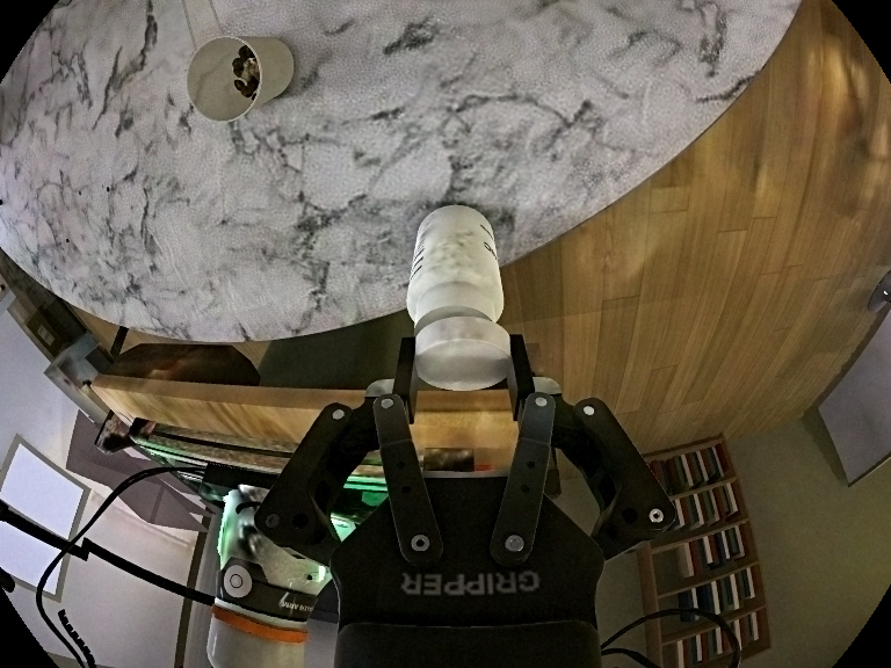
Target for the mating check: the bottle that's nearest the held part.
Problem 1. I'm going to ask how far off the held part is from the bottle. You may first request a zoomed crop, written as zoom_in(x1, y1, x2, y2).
zoom_in(400, 270, 560, 430)
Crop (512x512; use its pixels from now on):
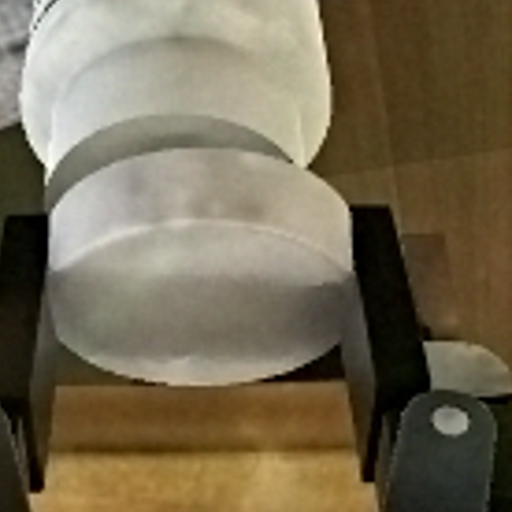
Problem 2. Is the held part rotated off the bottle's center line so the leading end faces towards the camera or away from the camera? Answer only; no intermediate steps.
Towards
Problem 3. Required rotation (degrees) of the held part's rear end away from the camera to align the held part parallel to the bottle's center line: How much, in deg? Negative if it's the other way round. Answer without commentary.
-7.6
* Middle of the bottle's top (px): (176, 212)
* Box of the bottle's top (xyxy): [44, 113, 309, 295]
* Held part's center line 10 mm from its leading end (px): (200, 299)
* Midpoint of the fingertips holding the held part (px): (200, 249)
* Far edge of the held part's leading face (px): (199, 320)
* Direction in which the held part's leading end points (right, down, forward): [0.02, -0.81, 0.59]
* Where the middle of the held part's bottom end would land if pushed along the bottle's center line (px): (200, 223)
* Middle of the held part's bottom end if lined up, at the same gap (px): (176, 232)
